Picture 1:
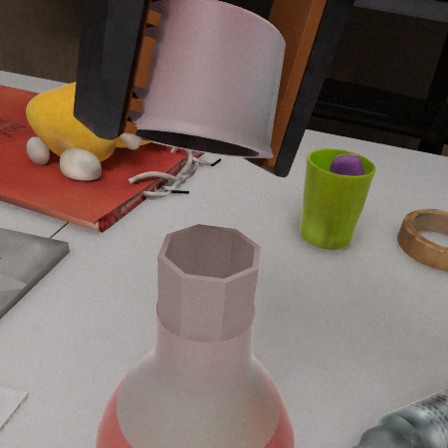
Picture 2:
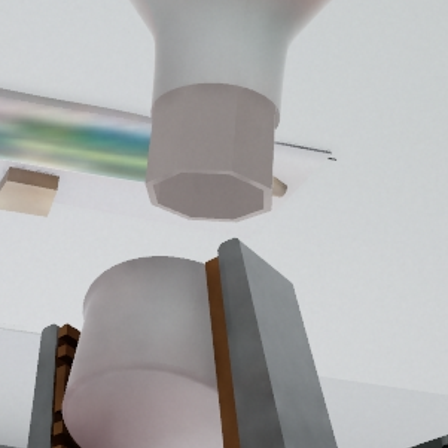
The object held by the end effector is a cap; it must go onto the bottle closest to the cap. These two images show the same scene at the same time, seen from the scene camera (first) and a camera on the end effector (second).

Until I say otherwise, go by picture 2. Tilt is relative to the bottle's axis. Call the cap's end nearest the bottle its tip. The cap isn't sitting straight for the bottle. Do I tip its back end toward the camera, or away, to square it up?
Away
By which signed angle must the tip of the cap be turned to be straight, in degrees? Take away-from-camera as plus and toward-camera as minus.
-28°
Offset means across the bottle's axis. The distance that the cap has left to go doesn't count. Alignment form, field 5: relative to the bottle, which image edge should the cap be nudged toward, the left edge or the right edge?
Right edge
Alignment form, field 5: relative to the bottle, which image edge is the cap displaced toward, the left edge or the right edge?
Left edge
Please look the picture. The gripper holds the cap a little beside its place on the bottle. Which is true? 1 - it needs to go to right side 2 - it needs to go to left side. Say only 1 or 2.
1
